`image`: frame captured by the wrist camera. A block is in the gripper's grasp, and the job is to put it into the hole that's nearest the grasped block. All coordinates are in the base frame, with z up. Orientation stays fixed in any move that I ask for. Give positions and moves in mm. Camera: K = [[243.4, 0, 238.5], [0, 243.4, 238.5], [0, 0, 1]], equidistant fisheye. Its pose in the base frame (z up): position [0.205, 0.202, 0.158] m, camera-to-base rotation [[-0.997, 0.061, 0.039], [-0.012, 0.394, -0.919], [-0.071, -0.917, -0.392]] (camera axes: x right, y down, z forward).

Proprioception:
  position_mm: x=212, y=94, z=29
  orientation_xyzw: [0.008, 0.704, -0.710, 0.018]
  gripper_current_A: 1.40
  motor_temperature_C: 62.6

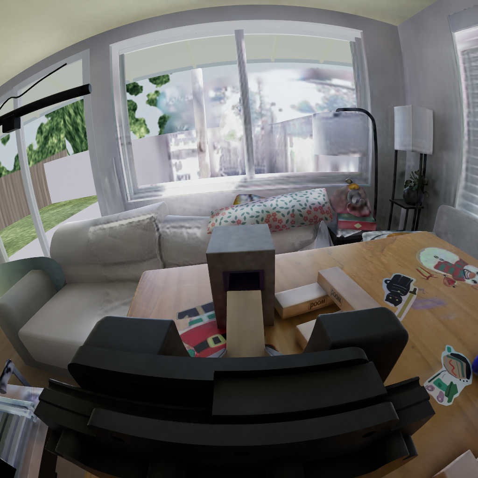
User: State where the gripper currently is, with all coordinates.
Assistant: x=212, y=94, z=29
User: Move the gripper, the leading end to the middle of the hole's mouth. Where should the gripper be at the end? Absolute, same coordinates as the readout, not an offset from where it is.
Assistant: x=212, y=78, z=31
